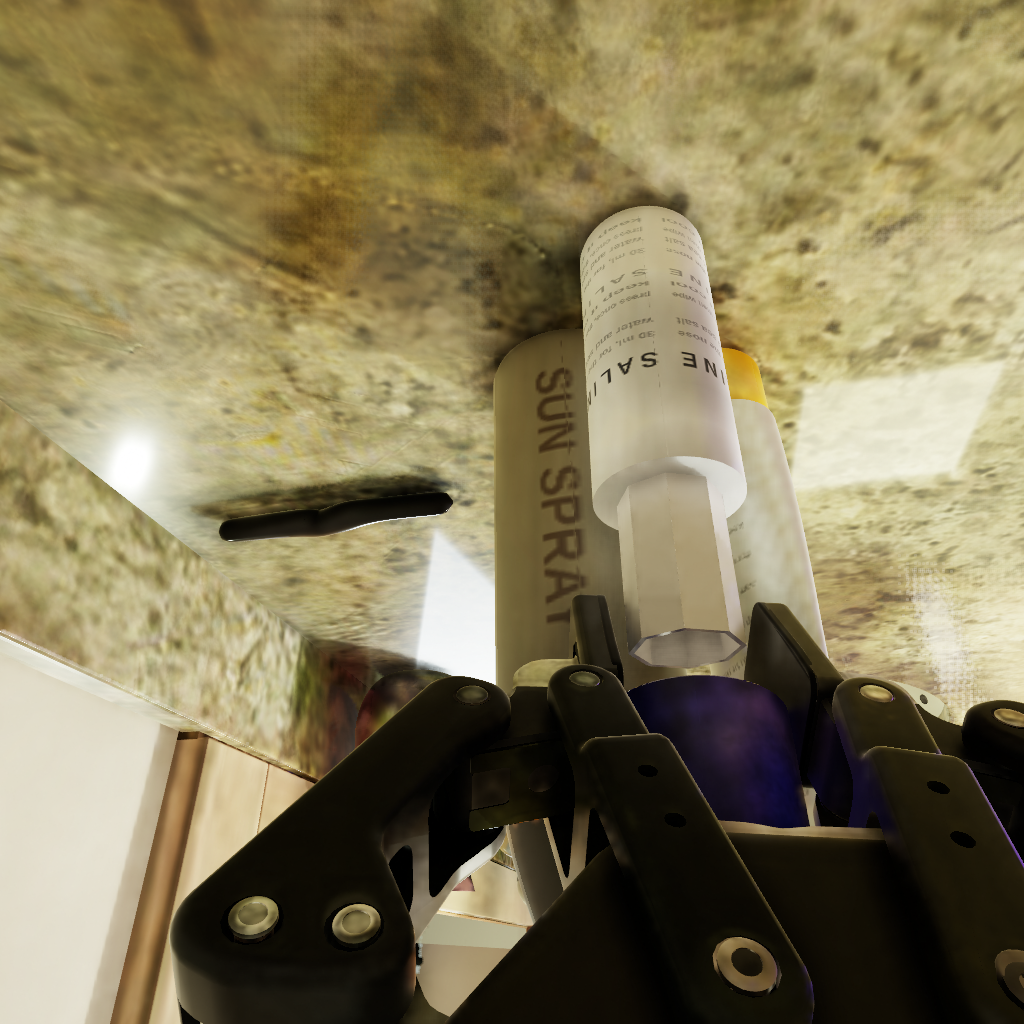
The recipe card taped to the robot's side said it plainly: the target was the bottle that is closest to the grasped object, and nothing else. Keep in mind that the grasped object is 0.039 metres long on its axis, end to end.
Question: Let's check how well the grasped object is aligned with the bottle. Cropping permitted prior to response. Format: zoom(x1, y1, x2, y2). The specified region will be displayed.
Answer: zoom(510, 580, 840, 910)
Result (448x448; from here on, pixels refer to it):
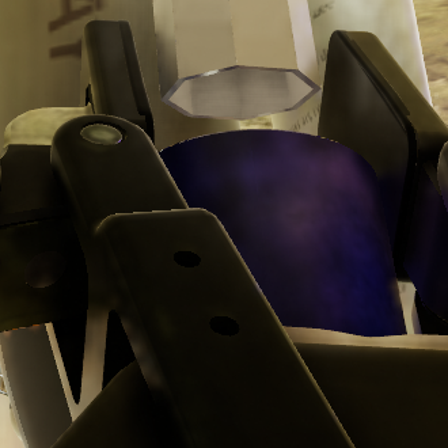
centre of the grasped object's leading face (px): (249, 190)
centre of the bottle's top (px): (239, 94)
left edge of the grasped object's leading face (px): (127, 197)
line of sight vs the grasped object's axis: 63°
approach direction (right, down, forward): [0.01, -0.86, 0.52]
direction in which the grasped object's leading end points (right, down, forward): [0.06, -0.73, 0.68]
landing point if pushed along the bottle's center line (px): (238, 95)
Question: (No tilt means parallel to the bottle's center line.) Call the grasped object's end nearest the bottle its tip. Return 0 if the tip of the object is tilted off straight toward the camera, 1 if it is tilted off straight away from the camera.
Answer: 1
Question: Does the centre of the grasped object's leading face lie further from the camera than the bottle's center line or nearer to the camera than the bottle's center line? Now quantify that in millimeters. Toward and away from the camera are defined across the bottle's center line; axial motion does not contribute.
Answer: 0.4 mm further
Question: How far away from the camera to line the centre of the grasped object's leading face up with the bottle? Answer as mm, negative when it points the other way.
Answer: -0.4
